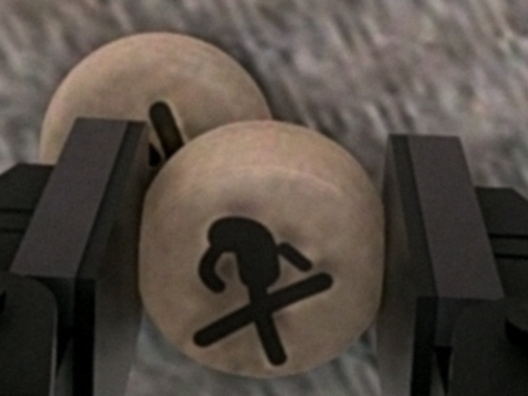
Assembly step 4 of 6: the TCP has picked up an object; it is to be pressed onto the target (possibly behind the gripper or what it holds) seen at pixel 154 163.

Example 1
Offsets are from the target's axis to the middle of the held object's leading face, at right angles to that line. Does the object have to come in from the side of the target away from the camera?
Yes
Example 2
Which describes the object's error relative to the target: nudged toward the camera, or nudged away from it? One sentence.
It's nudged away from the camera.
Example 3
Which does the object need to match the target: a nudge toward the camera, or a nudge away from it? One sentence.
It needs a nudge toward the camera.
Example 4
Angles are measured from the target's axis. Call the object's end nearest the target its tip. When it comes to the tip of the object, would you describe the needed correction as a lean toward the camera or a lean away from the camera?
Away
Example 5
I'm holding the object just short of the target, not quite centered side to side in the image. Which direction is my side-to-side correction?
Leftward.
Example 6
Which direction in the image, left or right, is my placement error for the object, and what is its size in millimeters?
Right, 12.1 mm
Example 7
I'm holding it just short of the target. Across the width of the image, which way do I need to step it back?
To the left.
